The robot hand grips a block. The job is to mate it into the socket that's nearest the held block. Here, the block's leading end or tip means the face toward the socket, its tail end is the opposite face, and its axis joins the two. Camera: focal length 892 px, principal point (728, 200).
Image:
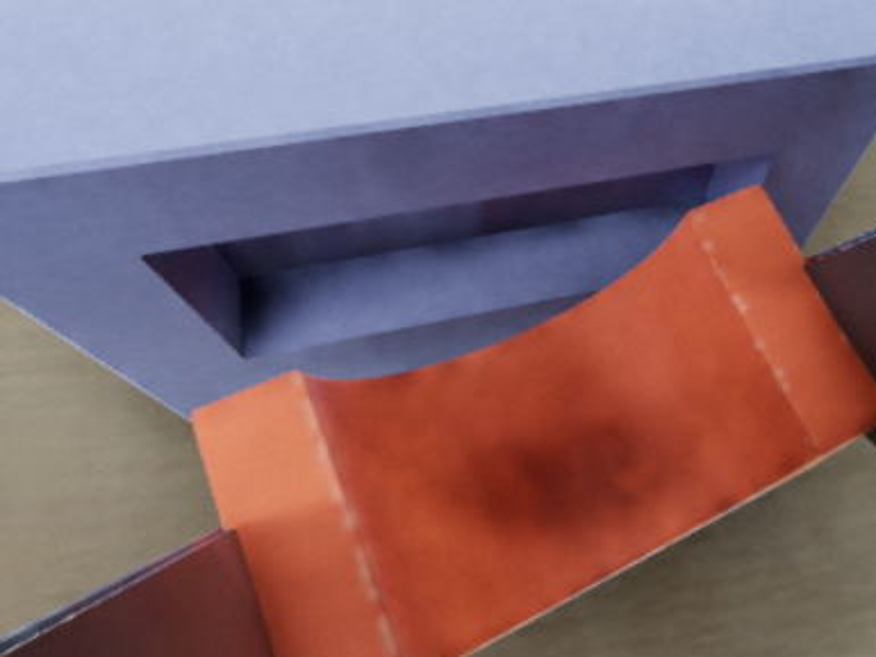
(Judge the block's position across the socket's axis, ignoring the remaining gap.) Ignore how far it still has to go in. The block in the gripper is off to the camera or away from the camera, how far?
To the camera, 2.2 mm.
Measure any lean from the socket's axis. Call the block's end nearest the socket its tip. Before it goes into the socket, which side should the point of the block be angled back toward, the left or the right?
It should be angled back toward the right.
